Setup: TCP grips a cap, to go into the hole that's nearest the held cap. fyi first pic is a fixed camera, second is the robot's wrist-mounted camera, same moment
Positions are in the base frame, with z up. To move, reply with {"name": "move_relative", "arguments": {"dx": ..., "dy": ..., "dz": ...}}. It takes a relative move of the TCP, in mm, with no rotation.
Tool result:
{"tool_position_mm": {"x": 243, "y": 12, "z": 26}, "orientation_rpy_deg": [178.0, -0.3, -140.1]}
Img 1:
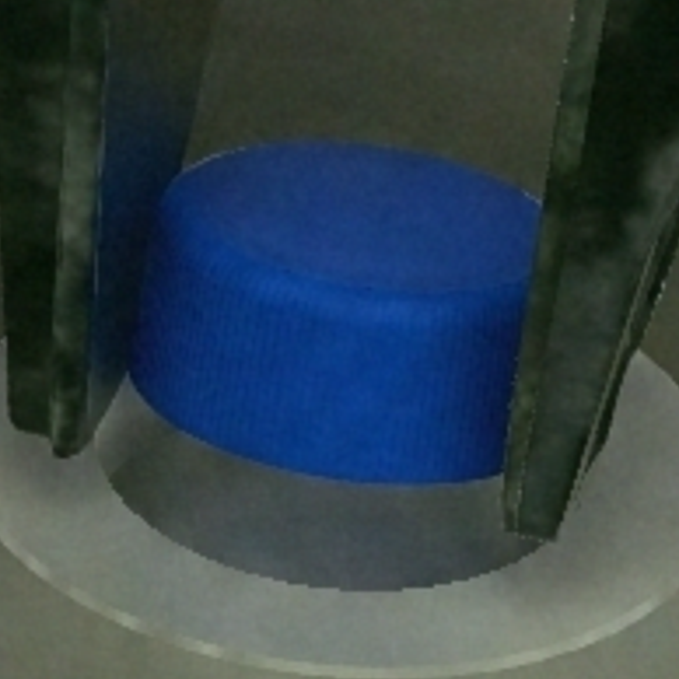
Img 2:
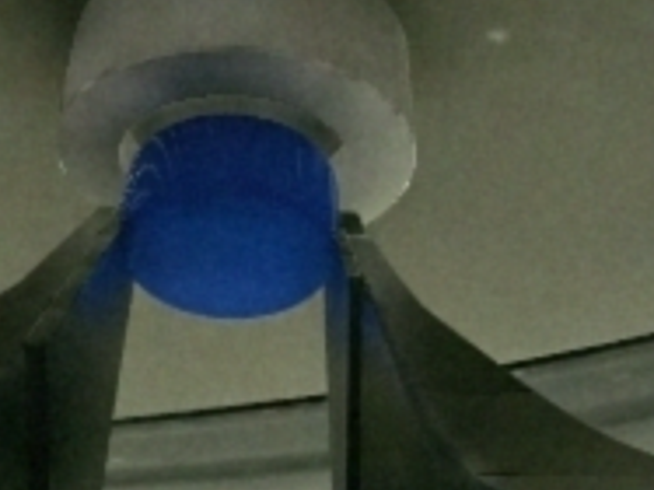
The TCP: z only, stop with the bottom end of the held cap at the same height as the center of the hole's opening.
{"name": "move_relative", "arguments": {"dx": 0, "dy": 0, "dz": -5}}
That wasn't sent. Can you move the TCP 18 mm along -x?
{"name": "move_relative", "arguments": {"dx": -18, "dy": 0, "dz": 0}}
